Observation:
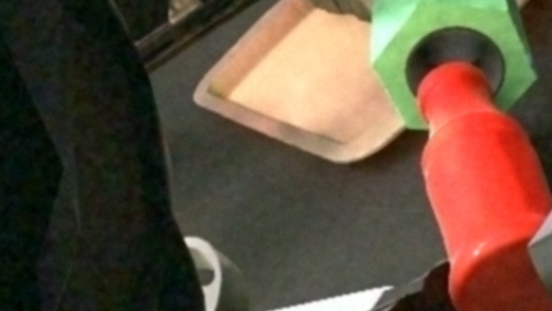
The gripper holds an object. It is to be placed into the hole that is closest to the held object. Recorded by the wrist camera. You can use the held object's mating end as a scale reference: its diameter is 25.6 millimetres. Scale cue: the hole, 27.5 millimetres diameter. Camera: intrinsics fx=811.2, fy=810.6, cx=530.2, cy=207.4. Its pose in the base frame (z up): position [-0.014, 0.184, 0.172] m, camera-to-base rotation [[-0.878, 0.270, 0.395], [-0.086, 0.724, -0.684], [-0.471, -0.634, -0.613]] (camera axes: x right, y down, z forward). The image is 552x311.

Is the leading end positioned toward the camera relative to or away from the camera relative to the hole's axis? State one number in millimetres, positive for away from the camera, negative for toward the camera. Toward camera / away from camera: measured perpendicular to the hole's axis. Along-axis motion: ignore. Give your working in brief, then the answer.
Leading end at (453, 91), hole at (455, 72)
Gap along the axis ≈ 9.9 mm
Pushed straight in, it lands at (451, 74)
Its miss has a component of 1.6 px away from the camera
Scale that way ≈ 2.95 px/mm
Offset = 1.6 / 2.95 = 0.5 mm
So: 0.5

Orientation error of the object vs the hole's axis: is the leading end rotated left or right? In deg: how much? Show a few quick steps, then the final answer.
Leading end at (453, 91)
50 mm back along its center line: (494, 208)
If it were straight, that would be at (465, 201)
The difference has a component of 28.0 px right
At about 4.13 px/mm, that's 28.0 / 4.13 = 6.8 mm
Its back end leans asin(6.8 / 50) = 8° that way, so its leading end points left
So: left, 8 degrees

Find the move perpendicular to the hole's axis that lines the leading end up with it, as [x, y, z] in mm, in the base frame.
[-1.5, -0.4, -0.2]

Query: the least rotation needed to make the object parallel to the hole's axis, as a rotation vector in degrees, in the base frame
[7, 2, -5]

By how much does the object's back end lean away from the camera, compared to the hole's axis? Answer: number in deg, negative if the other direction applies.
5

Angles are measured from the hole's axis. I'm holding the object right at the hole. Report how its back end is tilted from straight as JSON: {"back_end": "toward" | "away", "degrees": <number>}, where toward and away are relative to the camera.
{"back_end": "away", "degrees": 5}

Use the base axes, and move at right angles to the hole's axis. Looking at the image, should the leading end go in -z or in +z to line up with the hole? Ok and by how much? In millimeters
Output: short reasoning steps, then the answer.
Move right ≈ 1.5 mm, along [-0.87, -0.22, -0.44]
Move away from the camera ≈ -0.5 mm, along [0.42, 0.11, -0.90]
z: 1.5 × -0.44 + -0.5 × -0.9 = -0.2 mm
So: -z, 0.2 mm

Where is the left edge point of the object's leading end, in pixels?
(416, 98)

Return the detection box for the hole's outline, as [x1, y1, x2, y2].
[409, 30, 501, 111]

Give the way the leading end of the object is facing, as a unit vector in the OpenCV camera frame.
[-0.27, -0.67, 0.69]

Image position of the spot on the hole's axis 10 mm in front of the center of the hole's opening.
(458, 89)
